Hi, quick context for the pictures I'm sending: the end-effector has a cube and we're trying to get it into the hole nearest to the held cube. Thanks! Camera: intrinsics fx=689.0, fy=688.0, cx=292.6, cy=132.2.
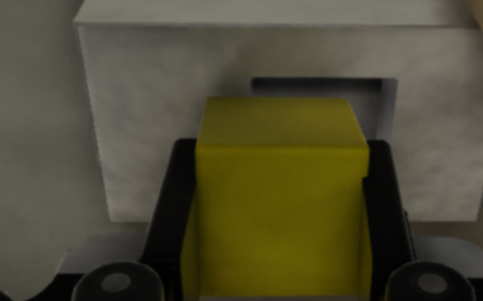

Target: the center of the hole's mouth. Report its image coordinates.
(321, 138)
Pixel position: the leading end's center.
(276, 161)
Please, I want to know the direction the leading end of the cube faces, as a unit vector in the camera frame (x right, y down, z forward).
[-0.06, -0.34, 0.94]
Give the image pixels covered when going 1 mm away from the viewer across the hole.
3.6
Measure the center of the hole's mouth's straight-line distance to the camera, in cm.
15.5 cm
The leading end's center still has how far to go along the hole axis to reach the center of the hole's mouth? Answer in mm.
6.0 mm
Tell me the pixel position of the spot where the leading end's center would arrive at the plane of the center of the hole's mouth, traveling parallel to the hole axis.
(275, 146)
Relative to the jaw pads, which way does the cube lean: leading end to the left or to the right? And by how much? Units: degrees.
Left, 3.7°
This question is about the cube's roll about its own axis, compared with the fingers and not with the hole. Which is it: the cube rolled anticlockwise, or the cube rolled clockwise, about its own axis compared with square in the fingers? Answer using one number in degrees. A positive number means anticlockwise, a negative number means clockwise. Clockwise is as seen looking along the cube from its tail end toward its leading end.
-0.5
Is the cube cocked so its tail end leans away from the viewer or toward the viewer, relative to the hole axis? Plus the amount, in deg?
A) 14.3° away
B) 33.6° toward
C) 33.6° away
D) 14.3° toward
D
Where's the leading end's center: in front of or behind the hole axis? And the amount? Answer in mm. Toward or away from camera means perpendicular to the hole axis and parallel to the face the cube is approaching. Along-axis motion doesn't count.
Behind, 1.2 mm
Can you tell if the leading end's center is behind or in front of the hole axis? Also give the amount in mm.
Behind, 1.2 mm
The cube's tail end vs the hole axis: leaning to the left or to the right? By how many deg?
Right, 2.4°
